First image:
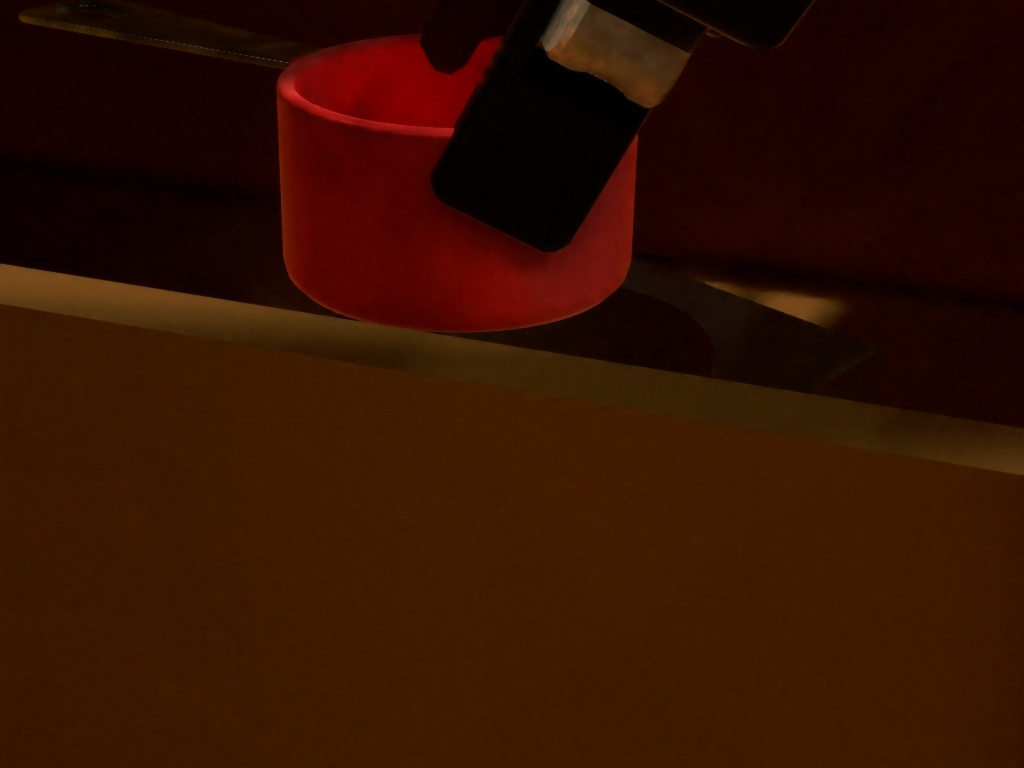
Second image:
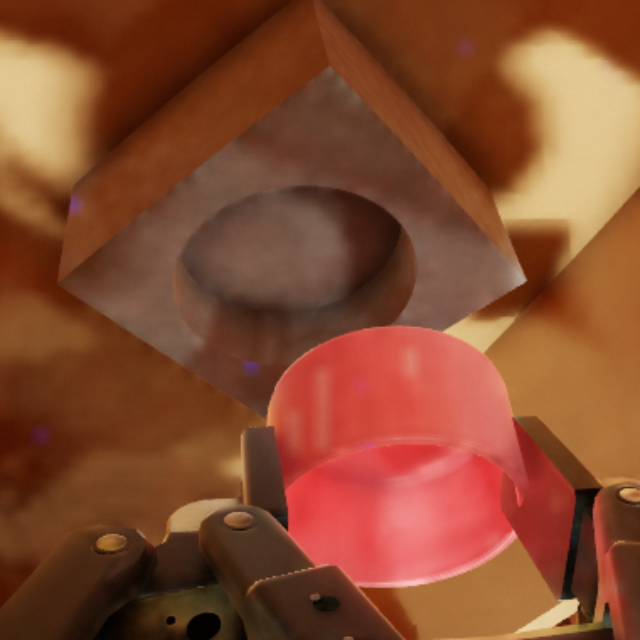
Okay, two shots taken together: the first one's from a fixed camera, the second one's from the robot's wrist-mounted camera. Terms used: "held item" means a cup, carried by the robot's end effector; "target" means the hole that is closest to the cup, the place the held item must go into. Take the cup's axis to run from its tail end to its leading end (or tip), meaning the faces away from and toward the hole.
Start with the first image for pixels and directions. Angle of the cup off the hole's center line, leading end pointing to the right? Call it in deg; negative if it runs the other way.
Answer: -3
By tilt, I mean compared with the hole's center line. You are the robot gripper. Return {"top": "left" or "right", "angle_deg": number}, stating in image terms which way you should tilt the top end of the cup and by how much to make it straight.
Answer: {"top": "left", "angle_deg": 3}
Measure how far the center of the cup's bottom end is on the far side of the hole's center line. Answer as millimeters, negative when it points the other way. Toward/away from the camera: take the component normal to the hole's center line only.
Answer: -19
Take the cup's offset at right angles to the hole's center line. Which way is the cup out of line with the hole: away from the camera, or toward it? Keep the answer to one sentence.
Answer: It is out of line toward the camera.
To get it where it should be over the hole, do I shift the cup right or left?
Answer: right
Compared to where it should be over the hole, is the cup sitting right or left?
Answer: left
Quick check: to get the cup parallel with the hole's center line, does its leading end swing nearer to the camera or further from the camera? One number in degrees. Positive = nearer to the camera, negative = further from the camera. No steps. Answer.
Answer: -6
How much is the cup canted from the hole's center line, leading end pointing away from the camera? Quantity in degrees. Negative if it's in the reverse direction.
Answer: -6
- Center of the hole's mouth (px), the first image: [545, 356]
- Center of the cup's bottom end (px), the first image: [457, 276]
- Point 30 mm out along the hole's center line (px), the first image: [540, 188]
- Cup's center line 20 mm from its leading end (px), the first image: [458, 150]
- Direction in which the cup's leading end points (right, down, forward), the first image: [-0.01, 0.92, 0.39]
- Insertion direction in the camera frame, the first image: [0.03, 0.88, 0.48]
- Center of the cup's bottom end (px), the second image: [387, 405]
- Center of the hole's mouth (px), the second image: [296, 284]
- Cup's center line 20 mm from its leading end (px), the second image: [394, 478]
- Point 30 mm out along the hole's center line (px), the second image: [309, 387]
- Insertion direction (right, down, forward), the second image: [-0.08, -0.73, 0.68]
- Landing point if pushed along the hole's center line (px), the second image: [370, 325]
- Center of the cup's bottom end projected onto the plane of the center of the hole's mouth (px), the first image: [464, 416]
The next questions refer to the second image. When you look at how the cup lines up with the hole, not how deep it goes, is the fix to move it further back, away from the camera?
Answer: No
